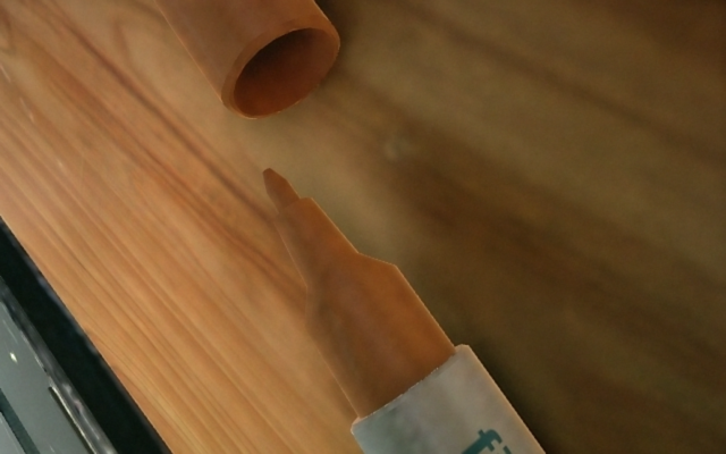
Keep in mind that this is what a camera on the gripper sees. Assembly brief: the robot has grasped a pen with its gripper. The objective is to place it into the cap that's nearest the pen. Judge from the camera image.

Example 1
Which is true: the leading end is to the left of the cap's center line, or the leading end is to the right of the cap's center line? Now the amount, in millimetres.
Left, 6.8 mm
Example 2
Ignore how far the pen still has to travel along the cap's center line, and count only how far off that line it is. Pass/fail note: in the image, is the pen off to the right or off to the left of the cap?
Off to the left
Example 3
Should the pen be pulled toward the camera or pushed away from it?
pulled
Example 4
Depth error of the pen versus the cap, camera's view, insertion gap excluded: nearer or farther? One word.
farther
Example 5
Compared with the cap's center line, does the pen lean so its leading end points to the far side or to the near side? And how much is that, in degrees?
Far side, 1°
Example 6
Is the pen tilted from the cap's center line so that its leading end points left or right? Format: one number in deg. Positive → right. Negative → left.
0
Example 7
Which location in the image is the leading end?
(266, 171)
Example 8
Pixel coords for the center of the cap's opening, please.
(285, 74)
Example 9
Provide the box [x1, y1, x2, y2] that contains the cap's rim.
[232, 27, 334, 115]
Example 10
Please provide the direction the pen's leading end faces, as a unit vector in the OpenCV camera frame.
[-0.56, -0.80, 0.23]
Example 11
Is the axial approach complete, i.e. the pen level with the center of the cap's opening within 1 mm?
No
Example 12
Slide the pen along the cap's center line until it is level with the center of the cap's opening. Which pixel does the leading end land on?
(240, 132)
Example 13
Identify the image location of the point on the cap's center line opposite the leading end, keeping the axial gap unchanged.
(315, 115)
